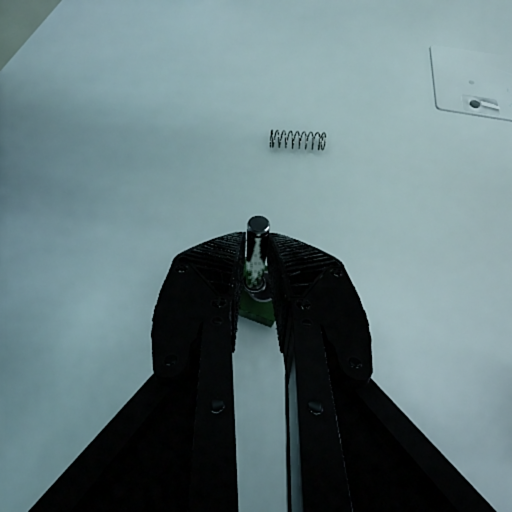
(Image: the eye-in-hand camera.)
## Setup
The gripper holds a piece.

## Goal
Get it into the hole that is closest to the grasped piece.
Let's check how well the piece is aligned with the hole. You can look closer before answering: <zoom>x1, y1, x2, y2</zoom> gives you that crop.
<zoom>210, 230, 310, 330</zoom>
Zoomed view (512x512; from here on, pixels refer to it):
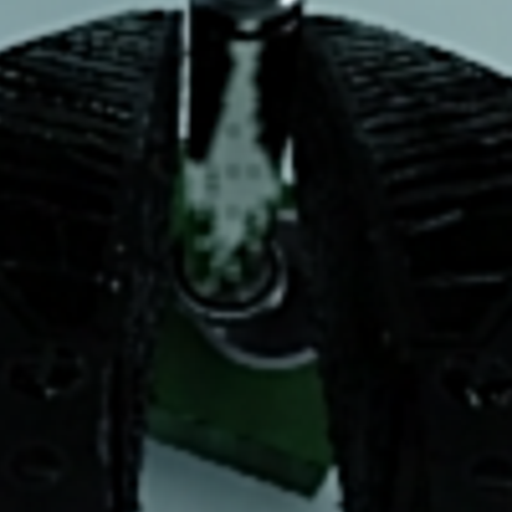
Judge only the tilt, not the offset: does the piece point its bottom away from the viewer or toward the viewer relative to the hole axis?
toward
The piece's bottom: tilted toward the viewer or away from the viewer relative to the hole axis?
toward
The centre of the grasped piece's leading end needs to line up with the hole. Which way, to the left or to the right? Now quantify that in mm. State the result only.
5.8 mm right
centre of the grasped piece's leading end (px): (226, 275)
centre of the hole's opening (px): (271, 286)
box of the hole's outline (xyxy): [199, 218, 343, 357]
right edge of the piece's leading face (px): (286, 283)
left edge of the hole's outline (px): (199, 276)
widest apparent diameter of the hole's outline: 145 px
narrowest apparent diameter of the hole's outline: 139 px
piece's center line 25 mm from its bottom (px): (234, 164)
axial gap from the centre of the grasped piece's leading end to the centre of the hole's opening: 3.5 mm
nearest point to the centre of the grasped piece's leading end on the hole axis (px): (273, 278)
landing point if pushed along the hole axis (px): (225, 283)
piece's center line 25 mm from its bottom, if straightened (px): (232, 207)
